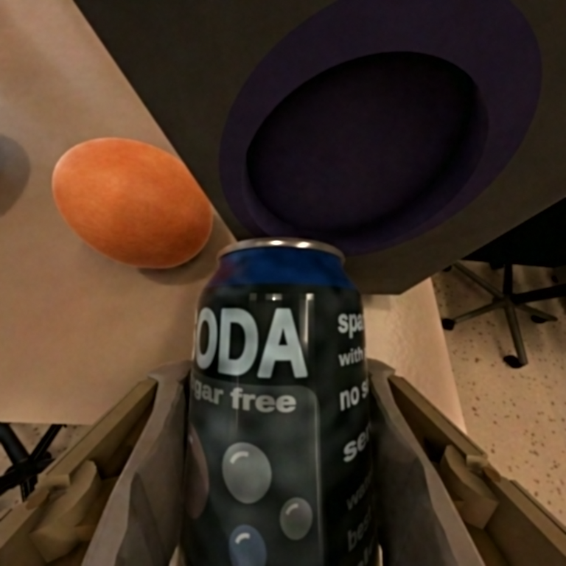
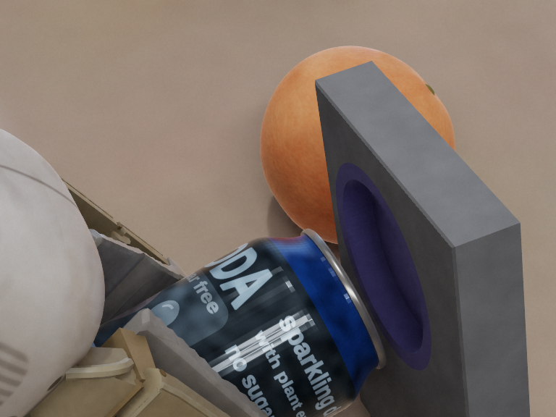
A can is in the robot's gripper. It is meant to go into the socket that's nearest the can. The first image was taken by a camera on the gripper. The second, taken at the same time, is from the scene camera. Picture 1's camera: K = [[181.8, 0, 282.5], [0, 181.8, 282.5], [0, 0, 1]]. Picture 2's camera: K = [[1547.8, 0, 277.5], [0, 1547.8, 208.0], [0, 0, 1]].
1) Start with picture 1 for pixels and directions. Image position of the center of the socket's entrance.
(342, 203)

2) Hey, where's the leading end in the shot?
(280, 261)

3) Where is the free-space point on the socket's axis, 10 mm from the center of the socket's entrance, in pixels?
(343, 231)

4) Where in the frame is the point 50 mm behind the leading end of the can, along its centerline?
(279, 380)

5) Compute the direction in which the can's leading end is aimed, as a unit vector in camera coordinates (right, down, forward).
[0.01, -0.99, 0.16]

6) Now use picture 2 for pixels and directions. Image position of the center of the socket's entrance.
(381, 266)

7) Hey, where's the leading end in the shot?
(347, 296)

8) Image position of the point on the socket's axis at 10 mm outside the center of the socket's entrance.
(353, 277)

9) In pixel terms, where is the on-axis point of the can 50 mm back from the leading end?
(220, 367)

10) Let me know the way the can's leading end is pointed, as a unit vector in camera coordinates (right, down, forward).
[0.87, -0.48, 0.13]

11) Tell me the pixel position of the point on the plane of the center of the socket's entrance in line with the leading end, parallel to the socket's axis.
(361, 291)

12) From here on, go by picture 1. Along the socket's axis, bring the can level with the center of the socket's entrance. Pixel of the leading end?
(281, 250)

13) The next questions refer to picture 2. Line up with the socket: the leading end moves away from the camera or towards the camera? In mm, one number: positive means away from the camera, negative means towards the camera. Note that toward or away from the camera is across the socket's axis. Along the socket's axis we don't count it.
-35

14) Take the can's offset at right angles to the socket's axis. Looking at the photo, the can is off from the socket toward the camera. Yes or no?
No

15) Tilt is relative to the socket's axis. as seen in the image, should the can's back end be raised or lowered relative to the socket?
it should be raised.

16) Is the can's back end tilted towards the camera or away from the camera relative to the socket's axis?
Away

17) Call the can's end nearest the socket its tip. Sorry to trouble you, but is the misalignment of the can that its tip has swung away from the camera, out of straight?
No

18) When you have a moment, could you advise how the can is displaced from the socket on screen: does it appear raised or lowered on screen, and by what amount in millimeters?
Lowered, 5 mm

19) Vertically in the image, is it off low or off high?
Low
